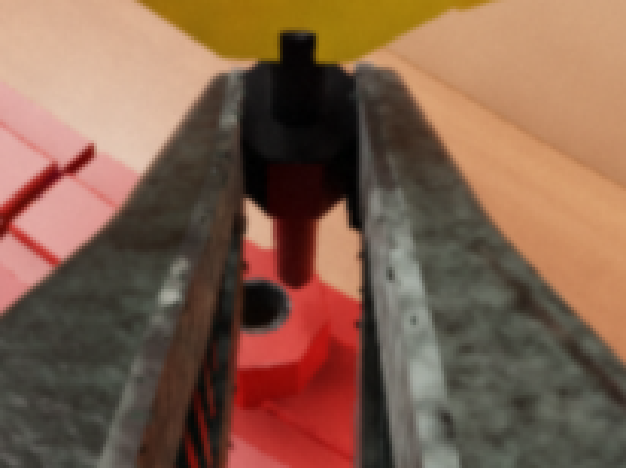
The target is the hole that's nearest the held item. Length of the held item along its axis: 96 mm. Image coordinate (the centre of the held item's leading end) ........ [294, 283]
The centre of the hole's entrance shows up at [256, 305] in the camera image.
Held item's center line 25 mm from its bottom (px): [295, 218]
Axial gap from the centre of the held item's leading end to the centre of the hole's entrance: 4 mm
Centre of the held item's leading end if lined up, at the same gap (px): [256, 294]
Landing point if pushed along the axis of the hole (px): [294, 294]
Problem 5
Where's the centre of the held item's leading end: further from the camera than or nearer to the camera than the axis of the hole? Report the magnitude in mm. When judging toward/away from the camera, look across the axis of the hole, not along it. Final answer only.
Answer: 2 mm further
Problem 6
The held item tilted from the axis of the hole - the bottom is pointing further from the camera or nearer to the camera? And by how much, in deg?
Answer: 11° further
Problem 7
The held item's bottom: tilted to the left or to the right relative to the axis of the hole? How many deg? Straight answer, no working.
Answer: 0°
